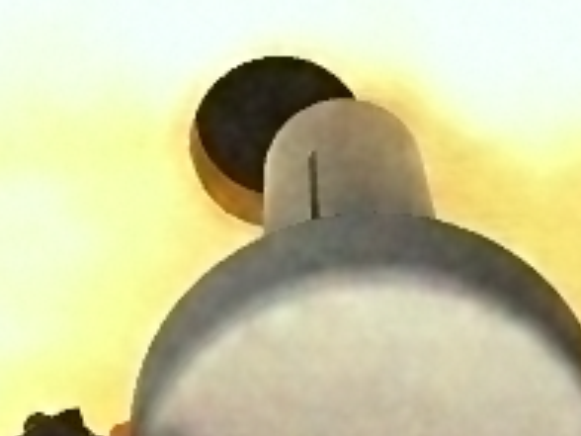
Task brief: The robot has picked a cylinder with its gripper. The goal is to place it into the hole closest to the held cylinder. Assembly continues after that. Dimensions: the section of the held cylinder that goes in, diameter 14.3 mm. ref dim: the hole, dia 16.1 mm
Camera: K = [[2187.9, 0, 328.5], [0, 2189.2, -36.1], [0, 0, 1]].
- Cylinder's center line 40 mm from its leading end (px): (365, 391)
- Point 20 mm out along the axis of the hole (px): (279, 201)
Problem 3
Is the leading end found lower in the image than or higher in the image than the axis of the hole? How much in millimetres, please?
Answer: Lower, 1 mm
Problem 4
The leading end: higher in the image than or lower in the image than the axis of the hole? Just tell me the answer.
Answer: Lower
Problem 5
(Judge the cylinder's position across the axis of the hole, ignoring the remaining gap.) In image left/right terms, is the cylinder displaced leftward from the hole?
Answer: No
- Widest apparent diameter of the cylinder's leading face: 159 px
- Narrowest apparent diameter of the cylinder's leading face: 146 px
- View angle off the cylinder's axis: 23°
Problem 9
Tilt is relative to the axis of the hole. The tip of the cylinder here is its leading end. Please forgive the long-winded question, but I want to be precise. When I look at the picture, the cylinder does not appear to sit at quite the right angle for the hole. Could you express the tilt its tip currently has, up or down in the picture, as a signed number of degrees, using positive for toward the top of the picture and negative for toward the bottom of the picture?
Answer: +8°
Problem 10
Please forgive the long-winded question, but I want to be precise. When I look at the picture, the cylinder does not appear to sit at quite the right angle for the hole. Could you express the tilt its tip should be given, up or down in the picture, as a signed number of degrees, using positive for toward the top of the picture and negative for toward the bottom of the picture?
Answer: -8°
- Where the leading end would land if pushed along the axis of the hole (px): (341, 154)
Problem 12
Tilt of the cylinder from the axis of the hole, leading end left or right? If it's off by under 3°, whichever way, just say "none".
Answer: none
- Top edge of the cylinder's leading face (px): (344, 96)
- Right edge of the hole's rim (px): (368, 142)
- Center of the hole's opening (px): (279, 142)
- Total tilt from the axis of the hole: 8°
